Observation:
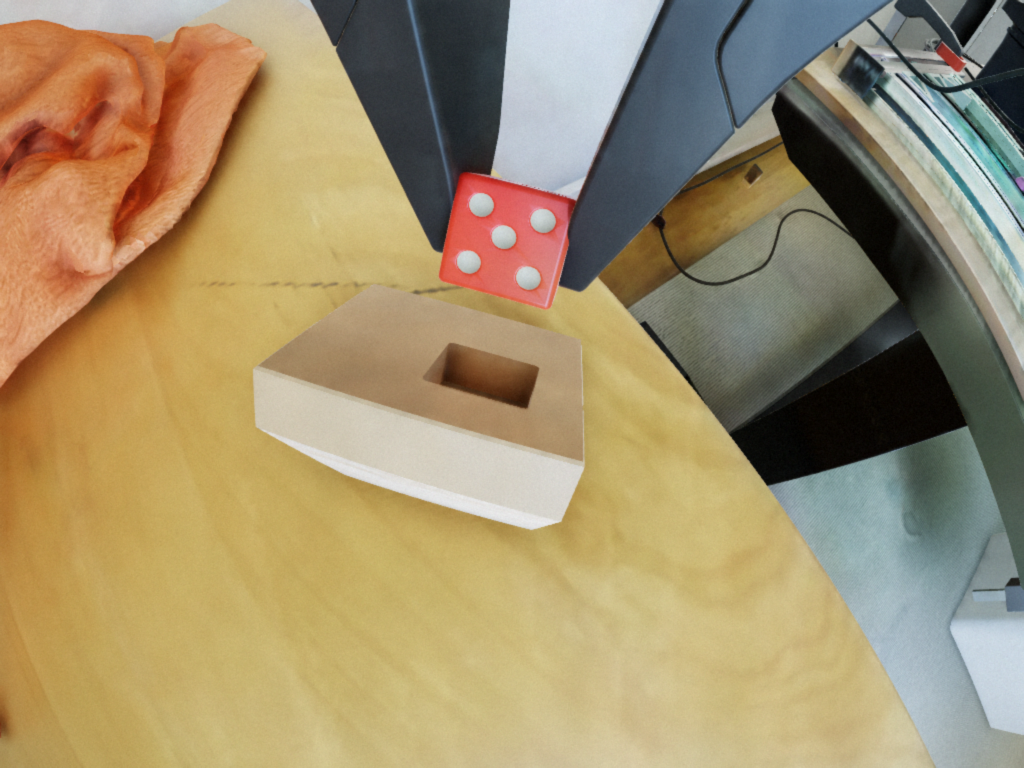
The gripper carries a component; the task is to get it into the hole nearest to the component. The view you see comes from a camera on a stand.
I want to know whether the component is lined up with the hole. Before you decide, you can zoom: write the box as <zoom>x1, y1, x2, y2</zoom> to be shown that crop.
<zoom>190, 40, 730, 580</zoom>
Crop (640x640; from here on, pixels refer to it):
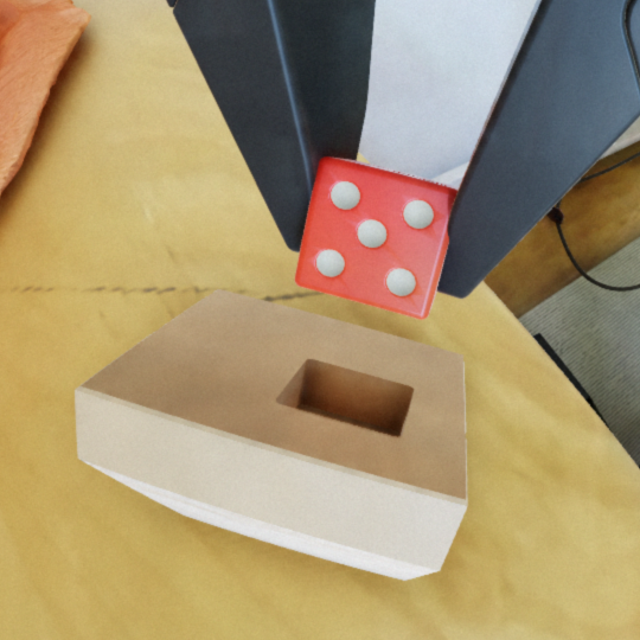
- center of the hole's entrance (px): [350, 394]
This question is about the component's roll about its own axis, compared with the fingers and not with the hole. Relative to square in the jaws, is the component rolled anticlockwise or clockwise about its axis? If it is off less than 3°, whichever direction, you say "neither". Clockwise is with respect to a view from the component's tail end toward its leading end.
anticlockwise
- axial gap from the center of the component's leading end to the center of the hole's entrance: 19 mm
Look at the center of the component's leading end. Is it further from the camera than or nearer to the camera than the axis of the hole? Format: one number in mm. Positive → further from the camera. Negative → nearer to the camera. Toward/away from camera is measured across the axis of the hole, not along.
-10
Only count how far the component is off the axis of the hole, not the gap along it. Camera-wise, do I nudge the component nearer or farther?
farther
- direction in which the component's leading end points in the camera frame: [-0.24, 0.87, 0.43]
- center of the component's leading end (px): [370, 290]
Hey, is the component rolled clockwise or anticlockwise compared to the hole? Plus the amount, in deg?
1° clockwise
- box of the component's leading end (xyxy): [291, 264, 435, 324]
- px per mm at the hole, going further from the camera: 2.9
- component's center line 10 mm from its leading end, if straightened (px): [390, 211]
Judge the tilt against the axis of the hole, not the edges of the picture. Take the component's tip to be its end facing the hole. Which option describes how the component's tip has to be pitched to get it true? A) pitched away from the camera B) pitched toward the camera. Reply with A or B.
A
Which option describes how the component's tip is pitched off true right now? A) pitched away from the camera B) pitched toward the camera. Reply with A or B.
B
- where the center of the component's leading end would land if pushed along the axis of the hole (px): [336, 426]
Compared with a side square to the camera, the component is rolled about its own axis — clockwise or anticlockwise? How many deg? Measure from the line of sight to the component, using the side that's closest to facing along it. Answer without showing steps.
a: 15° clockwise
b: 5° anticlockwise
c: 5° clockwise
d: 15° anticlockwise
c
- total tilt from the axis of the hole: 2°
